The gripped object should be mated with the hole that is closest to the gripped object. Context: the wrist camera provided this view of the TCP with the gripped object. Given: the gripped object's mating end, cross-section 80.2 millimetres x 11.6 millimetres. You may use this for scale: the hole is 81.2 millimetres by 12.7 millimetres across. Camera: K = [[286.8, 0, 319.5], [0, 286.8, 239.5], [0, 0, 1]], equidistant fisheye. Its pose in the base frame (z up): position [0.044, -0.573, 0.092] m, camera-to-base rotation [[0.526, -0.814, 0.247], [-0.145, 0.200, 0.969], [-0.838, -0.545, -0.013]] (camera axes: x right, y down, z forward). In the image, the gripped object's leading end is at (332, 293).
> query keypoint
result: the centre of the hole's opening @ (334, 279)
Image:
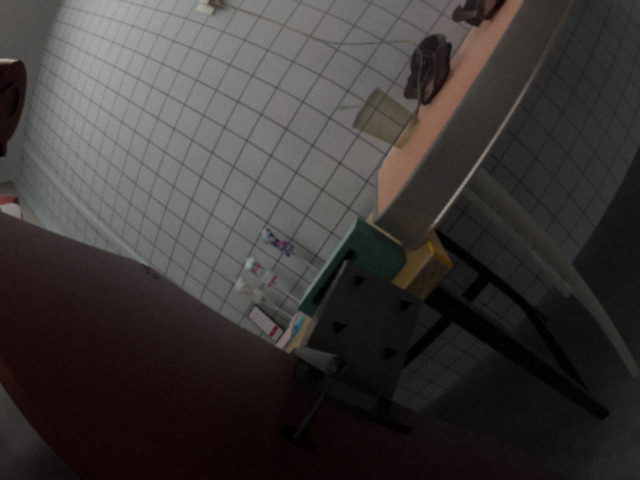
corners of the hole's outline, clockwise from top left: (349, 248), (359, 254), (319, 307), (310, 301)
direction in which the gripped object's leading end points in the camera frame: [0.15, -0.14, 0.98]
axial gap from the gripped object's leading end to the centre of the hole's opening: 29.7 mm
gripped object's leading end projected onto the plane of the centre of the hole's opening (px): (336, 280)
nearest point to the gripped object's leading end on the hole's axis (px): (329, 293)
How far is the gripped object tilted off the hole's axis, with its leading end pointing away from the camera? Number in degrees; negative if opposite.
+11.5
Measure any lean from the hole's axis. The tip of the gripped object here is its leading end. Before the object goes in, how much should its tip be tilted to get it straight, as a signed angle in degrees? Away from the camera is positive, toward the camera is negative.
-11.5°
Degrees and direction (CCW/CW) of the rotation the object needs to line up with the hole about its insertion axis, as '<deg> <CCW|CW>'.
6.1 CW
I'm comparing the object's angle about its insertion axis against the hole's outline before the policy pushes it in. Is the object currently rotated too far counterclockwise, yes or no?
Yes.
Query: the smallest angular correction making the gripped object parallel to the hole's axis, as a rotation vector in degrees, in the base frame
[3, -2, -11]
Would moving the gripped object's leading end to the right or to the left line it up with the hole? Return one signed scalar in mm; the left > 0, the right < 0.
+2.9
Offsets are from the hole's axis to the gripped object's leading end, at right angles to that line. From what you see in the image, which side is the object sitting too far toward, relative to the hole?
The right
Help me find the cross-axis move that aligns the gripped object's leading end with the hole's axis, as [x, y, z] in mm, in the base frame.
[-1.1, 0.8, 2.7]
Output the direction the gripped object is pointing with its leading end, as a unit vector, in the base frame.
[0.43, 0.90, -0.06]
